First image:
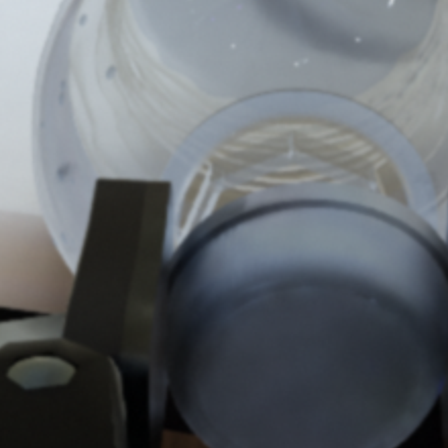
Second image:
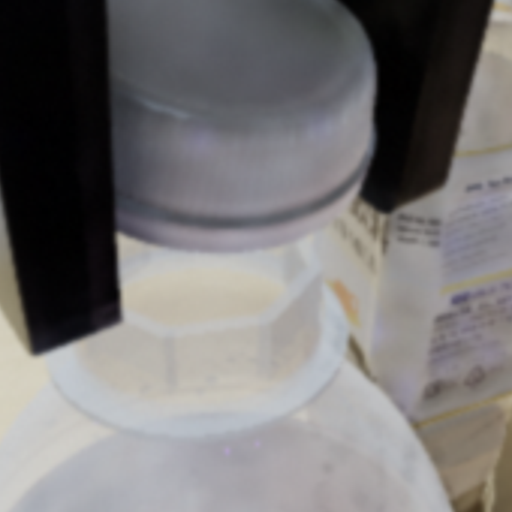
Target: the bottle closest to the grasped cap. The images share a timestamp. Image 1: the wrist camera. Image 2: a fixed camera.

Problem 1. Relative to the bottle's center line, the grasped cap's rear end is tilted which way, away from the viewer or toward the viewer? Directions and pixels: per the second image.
toward
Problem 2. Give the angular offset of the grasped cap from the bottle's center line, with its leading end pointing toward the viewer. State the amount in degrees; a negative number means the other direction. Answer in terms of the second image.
-14
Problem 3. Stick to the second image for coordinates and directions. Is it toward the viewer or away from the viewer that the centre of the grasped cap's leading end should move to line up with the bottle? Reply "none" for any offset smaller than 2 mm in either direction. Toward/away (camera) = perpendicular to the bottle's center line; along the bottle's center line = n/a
none
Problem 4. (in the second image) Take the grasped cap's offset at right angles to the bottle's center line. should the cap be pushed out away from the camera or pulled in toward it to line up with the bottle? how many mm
pulled in toward the camera, 1 mm
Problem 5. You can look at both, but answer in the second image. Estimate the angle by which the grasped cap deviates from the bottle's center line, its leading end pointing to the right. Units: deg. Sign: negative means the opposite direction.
-7
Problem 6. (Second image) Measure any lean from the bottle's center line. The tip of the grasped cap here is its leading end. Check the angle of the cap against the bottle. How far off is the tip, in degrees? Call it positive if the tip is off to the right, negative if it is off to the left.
-7°
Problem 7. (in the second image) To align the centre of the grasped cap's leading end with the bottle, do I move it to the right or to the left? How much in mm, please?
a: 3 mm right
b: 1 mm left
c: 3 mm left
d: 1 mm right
b
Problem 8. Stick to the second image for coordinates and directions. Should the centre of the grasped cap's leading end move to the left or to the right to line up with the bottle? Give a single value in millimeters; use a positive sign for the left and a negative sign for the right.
1
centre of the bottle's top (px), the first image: [292, 262]
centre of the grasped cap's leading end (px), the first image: [310, 302]
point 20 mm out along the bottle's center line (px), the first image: [296, 330]
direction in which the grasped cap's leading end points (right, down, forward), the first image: [-0.04, -0.53, 0.84]
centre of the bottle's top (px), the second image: [197, 253]
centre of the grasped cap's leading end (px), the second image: [207, 139]
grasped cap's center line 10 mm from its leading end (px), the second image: [219, 42]
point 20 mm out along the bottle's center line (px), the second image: [187, 52]
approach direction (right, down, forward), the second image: [-0.05, 0.80, 0.59]
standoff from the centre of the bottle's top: 12 mm
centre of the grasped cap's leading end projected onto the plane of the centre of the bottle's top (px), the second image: [211, 249]
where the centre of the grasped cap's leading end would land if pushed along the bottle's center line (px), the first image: [307, 263]
